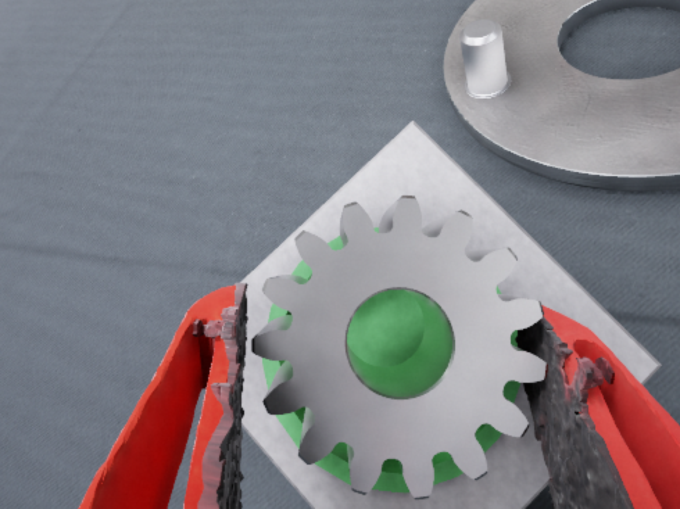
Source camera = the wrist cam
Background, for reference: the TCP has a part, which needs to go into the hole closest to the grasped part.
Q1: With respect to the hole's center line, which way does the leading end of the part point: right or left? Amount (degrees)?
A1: 1° left
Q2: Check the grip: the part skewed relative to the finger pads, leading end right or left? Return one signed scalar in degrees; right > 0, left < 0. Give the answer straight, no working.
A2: 0
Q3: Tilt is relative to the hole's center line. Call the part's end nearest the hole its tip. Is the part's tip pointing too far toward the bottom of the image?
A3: No
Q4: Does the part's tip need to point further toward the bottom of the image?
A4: Yes
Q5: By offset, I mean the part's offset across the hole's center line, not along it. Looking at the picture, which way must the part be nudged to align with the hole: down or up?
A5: Down
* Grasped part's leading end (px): (383, 324)
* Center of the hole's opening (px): (390, 354)
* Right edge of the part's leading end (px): (499, 324)
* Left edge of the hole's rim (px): (278, 353)
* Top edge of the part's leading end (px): (381, 210)
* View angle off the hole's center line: 8°
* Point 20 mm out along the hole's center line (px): (400, 368)
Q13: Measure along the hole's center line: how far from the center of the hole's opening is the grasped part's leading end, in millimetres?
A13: Unclear from nearly end-on: about 2 to 16 mm. A side view would settle it.
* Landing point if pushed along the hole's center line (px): (380, 321)
